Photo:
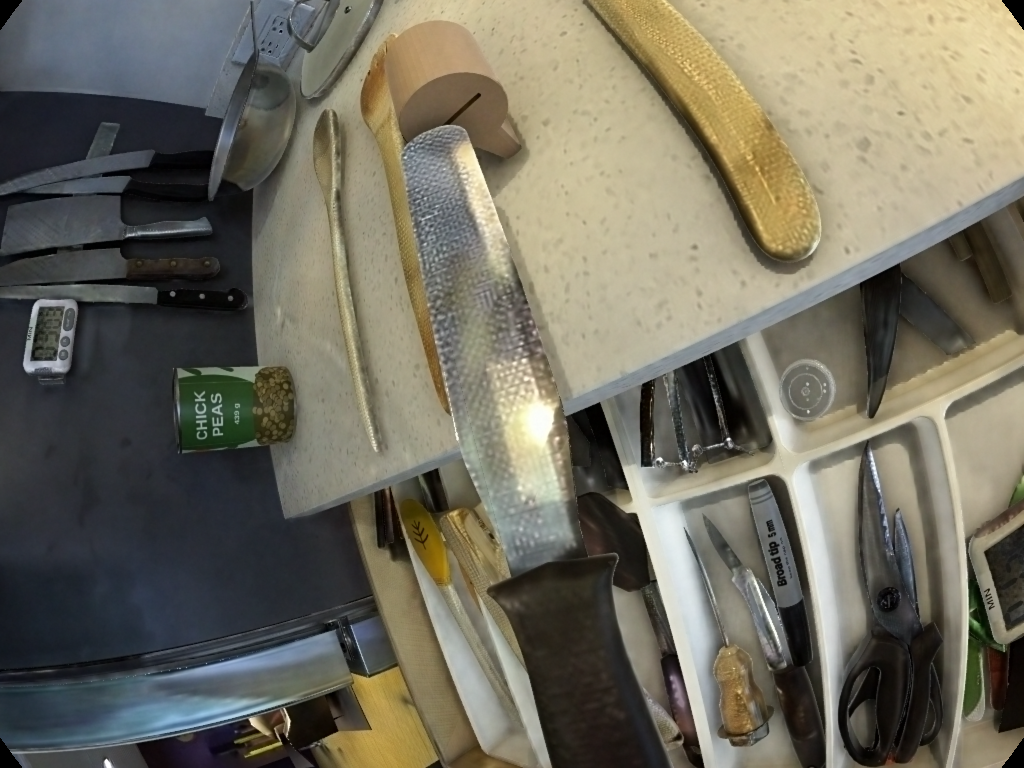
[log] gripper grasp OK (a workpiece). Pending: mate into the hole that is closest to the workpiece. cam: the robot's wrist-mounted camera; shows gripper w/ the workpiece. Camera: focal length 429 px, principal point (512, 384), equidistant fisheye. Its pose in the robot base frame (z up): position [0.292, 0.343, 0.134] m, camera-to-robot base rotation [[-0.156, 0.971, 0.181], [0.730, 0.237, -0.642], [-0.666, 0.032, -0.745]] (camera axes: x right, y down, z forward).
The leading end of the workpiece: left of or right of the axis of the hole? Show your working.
Leading end at (428, 131), hole at (455, 116)
Gap along the axis ≈ 3.4 mm
Pushed straight in, it lands at (427, 126)
Its miss has a component of 29.5 px left
Scale that way ≈ 2.59 px/mm
Offset = 29.5 / 2.59 = 11.4 mm
Final answer: left

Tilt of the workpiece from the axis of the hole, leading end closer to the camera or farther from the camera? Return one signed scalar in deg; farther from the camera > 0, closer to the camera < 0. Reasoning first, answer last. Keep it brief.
If it were straight, the workpiece would be seen about 41° from end-on
It's seen about 35° from end-on
Its rear end leans 41 - 35 = 6° closer to the camera, so its leading end points farther from the camera
Final answer: +6

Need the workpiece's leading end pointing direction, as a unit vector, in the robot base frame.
[-0.76, -0.64, -0.09]

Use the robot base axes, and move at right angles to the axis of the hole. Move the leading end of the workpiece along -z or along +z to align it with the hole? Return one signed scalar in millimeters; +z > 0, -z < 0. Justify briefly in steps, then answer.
Move right ≈ 11.4 mm, along [-0.47, 0.64, -0.61]
Move farther from the camera ≈ 0.2 mm, along [0.36, -0.49, -0.80]
z: 11.4 × -0.61 + 0.2 × -0.8 = -7.1 mm
Final answer: -7.1

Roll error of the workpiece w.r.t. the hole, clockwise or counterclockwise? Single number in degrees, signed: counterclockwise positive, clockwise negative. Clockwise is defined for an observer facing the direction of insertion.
-28

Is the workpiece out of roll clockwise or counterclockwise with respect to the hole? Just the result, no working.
clockwise

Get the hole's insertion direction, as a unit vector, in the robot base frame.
[-0.81, -0.59, 0.00]

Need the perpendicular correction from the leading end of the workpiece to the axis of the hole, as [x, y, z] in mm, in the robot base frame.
[-5.2, 7.2, -7.0]

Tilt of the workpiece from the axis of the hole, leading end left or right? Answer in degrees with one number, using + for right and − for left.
0

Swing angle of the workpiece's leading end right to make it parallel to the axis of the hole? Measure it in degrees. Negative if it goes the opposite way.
0

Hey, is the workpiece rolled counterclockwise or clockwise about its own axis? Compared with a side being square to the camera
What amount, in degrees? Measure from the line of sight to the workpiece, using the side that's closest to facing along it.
counterclockwise, 7 degrees

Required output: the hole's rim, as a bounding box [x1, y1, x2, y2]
[430, 92, 480, 139]

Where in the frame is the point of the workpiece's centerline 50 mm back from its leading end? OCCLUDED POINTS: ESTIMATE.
(455, 217)

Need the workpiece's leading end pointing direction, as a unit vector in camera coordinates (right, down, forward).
[-0.29, -0.90, 0.34]

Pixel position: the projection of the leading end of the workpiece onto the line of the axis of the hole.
(457, 121)
